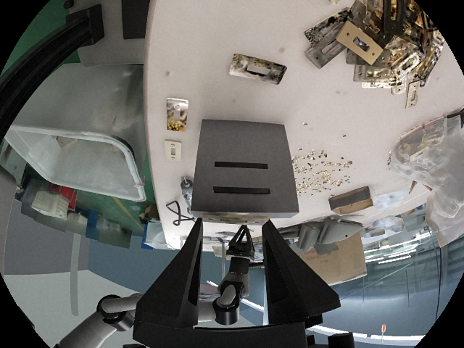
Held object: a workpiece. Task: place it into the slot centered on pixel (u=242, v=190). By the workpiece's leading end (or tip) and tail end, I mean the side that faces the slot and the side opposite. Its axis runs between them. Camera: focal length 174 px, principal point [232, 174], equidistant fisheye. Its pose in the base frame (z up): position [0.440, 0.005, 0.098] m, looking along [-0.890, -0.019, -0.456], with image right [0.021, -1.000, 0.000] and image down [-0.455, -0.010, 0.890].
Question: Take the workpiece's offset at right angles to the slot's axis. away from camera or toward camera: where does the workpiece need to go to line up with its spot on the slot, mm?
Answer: away from camera, 31 mm
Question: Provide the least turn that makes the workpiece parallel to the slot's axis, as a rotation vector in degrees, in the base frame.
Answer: [0, -2, -1]
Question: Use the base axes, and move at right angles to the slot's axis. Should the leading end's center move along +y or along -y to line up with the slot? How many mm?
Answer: -y, 8 mm
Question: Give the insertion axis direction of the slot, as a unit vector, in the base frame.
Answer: [-1.00, 0.05, 0.00]
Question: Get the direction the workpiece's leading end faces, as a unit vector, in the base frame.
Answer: [-1.00, 0.03, 0.04]
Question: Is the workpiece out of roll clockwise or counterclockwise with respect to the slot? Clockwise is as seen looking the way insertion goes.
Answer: clockwise
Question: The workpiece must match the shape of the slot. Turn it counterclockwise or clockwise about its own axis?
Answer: counterclockwise
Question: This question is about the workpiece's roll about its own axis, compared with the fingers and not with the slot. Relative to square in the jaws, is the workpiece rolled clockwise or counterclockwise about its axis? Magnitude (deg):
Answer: clockwise, 4 deg
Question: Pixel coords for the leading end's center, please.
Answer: [233, 222]
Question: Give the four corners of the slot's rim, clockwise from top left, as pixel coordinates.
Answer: [213, 186], [269, 188], [270, 194], [212, 192]
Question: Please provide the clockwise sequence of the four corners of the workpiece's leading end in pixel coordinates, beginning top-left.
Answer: [203, 219], [263, 223], [263, 225], [202, 221]
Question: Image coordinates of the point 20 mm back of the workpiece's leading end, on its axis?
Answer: [235, 215]
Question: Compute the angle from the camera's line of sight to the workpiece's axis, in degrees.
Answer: 14 deg
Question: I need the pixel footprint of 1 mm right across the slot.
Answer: 1.2
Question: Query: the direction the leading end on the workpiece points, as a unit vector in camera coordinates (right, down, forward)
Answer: [-0.05, 0.49, 0.87]
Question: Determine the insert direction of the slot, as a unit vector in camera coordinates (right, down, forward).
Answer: [-0.07, 0.45, 0.89]
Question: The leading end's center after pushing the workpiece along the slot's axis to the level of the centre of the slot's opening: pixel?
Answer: [232, 224]
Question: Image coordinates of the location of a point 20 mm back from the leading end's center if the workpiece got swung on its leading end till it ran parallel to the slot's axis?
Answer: [235, 217]
